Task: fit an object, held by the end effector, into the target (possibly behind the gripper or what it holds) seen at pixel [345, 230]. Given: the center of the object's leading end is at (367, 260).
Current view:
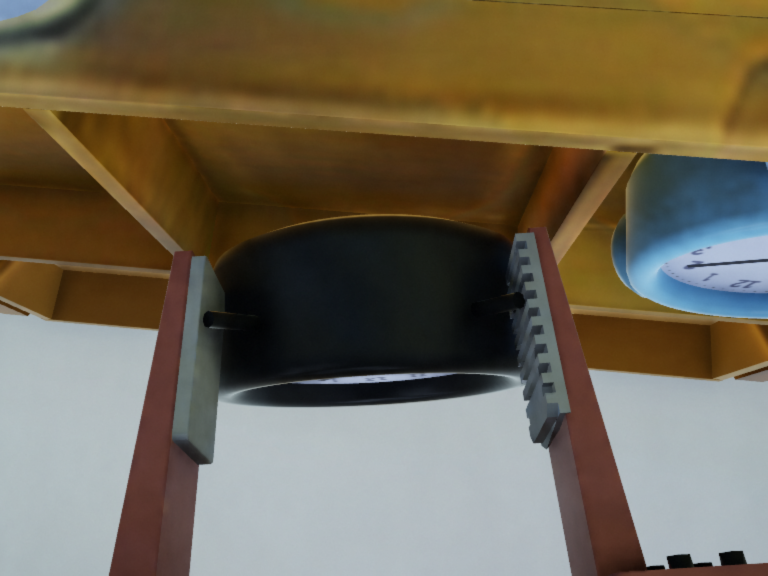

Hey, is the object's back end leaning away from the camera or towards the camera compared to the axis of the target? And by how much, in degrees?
1 degree away
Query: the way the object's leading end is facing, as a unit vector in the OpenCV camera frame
[-0.06, -0.97, 0.25]
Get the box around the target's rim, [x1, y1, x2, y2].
[47, 109, 609, 300]
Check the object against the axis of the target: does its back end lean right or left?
Right
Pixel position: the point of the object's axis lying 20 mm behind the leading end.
(371, 329)
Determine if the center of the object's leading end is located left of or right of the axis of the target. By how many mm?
7.4 mm right
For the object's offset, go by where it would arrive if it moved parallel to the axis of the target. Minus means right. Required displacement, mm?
7.4 mm
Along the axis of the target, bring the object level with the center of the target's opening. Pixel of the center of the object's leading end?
(371, 221)
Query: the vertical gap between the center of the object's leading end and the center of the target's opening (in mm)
11.9
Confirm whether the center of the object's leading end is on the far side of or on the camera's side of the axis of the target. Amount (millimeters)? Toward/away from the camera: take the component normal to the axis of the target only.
10.3 mm to the camera's side
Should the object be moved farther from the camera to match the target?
Yes
